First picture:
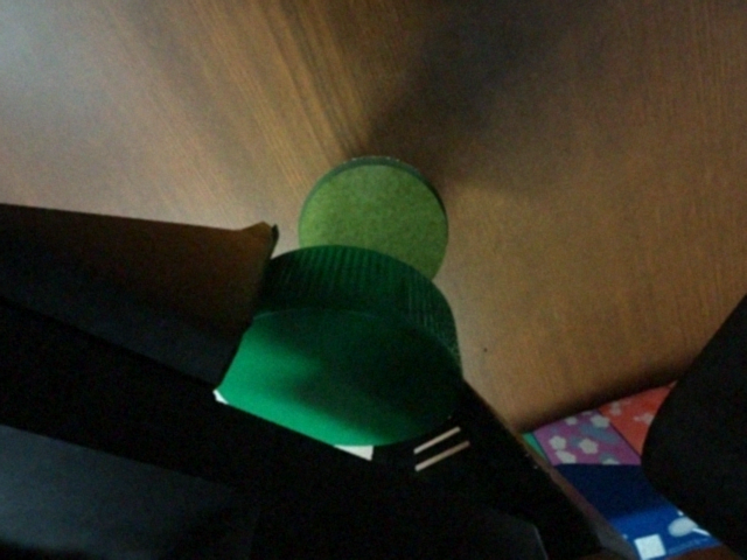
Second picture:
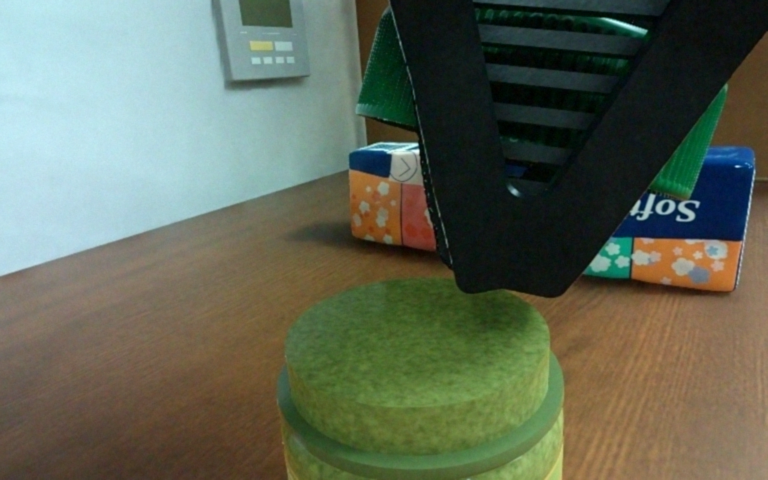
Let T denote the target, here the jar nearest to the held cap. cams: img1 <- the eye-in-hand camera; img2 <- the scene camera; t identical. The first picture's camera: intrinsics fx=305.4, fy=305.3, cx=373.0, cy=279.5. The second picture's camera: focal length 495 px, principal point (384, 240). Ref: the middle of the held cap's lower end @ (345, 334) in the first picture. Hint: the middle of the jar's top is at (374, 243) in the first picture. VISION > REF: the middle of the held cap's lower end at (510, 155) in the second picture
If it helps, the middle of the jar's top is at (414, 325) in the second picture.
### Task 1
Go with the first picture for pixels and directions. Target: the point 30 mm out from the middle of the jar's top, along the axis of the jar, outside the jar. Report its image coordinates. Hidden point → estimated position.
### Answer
(376, 266)

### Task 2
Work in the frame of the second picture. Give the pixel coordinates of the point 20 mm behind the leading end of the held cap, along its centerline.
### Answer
(541, 56)

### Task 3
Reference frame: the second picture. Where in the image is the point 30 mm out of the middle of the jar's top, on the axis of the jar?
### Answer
(406, 197)

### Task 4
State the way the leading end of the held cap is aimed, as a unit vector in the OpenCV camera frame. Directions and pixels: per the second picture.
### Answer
[-0.25, 0.95, 0.20]

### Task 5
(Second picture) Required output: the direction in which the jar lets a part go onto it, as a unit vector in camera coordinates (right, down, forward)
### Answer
[0.07, 0.95, 0.32]

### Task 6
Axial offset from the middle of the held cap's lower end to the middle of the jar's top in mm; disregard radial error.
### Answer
36.9 mm

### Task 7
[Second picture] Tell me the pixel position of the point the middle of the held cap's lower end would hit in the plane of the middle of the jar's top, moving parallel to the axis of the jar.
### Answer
(509, 316)

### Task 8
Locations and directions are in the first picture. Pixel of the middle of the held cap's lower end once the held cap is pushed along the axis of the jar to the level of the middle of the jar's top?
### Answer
(351, 289)

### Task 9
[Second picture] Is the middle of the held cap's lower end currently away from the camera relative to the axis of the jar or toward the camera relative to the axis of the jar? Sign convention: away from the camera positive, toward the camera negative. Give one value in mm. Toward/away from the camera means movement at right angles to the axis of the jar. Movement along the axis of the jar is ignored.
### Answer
4.2

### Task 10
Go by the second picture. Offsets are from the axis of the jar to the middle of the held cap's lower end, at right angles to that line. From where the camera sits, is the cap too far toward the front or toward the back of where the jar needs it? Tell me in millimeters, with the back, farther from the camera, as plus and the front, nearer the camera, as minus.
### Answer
+4.2 mm

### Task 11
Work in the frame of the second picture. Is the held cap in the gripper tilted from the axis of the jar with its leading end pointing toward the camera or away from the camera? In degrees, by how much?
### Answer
Toward, 9°

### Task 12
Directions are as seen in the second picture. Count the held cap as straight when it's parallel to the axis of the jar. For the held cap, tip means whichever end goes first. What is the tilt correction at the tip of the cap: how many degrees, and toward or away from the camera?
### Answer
9° away from the camera

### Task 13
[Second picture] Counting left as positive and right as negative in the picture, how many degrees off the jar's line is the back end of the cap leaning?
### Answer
-18°

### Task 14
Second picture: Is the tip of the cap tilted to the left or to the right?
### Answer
The tip is tilted to the left.

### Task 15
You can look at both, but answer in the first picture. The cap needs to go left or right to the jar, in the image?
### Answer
Right

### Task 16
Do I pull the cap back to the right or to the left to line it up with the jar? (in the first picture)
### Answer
right
